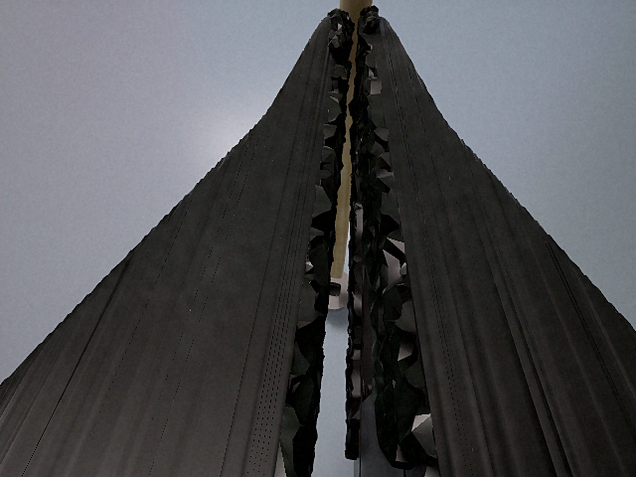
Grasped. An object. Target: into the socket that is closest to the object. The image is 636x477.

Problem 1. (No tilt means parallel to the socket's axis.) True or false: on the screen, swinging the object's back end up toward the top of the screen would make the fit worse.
True
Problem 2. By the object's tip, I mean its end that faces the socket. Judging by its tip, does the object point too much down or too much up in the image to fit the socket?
down
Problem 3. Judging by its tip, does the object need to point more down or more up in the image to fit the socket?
up
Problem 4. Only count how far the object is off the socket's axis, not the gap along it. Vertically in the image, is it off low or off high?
High
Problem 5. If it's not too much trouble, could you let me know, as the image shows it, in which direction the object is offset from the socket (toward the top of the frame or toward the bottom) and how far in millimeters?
Toward the top of the frame, 5.8 mm
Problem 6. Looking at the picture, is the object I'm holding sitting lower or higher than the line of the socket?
higher
